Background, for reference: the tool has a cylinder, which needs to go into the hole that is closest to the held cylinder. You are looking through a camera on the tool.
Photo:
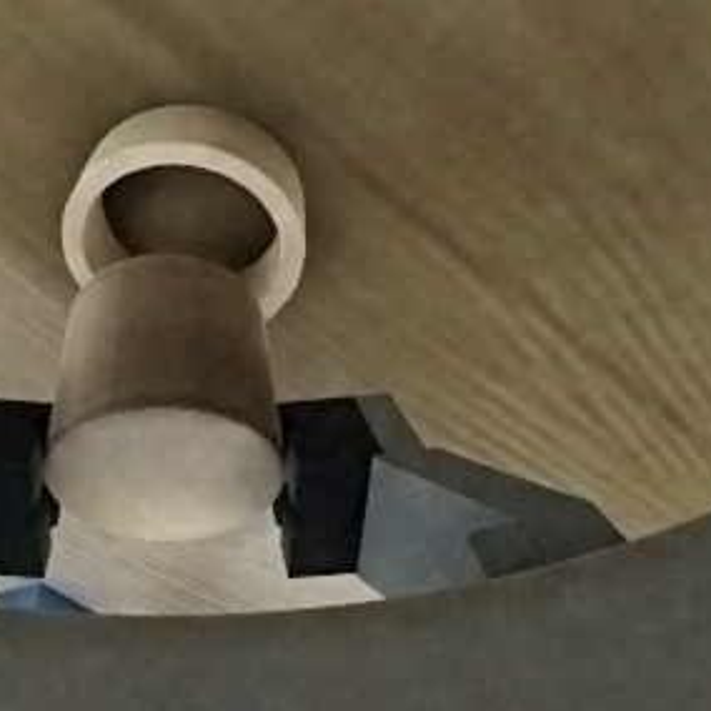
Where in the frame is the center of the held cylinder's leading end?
[166, 327]
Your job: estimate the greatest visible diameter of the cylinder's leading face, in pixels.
194 px
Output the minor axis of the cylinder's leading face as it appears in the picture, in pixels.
141 px
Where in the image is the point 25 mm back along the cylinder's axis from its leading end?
[164, 459]
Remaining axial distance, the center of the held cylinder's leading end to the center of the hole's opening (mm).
13.8 mm
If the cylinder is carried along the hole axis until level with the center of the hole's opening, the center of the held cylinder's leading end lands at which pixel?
[178, 273]
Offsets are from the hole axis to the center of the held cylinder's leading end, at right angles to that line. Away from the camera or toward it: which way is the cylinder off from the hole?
away
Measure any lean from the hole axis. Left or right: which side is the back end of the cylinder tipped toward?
Right
